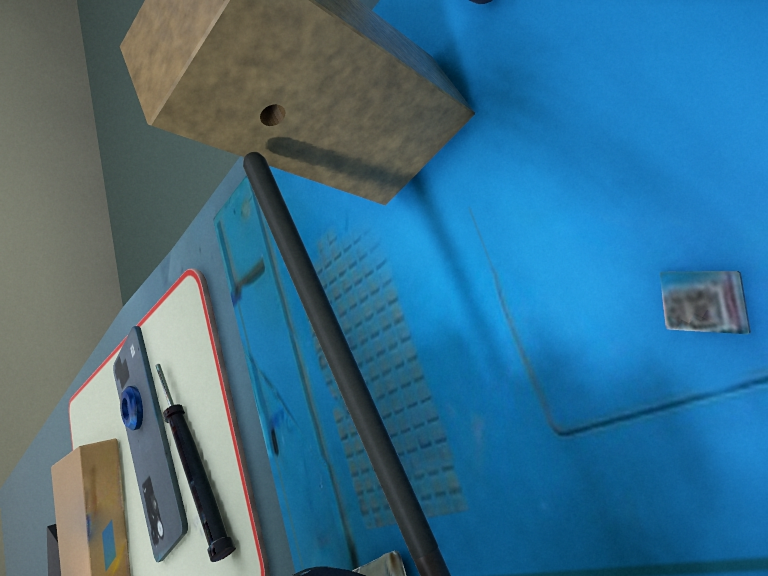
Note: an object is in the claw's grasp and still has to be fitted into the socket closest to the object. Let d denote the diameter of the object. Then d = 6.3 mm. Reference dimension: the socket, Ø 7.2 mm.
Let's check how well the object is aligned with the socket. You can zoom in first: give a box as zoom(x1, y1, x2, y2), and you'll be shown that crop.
zoom(170, 60, 350, 240)
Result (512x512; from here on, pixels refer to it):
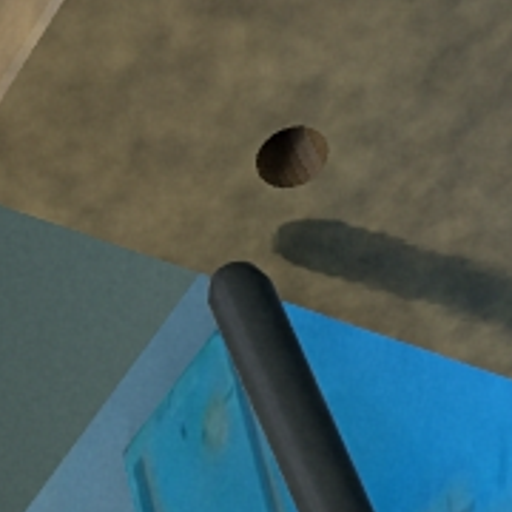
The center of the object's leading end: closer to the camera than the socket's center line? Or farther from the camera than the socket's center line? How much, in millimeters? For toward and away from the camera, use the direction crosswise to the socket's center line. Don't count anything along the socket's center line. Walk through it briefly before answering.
Leading end at (229, 268), socket at (292, 157)
Gap along the axis ≈ 7.0 mm
Pushed straight in, it lands at (206, 218)
Its miss has a component of 19.2 px farther from the camera
Scale that way ≈ 8.01 px/mm
Offset = 19.2 / 8.01 = 2.4 mm
Answer: 2.4 mm farther
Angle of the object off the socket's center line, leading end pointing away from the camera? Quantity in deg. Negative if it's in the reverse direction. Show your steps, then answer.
Leading end at (229, 268)
20 mm back along its center line: (307, 447)
If it were straight, that would be at (301, 422)
The difference has a component of 28.8 px farther from the camera
At about 6.97 px/mm, that's 28.8 / 6.97 = 4.1 mm
Its back end leans asin(4.1 / 20) = 12° that way, so its leading end points closer to the camera
Answer: -12
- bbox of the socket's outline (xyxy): [255, 125, 328, 188]
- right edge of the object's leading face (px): (254, 257)
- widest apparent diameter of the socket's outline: 76 px
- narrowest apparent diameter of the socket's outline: 58 px
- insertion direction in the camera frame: [-0.43, -0.79, 0.44]
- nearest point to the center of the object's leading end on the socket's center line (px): (318, 206)
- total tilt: 12°
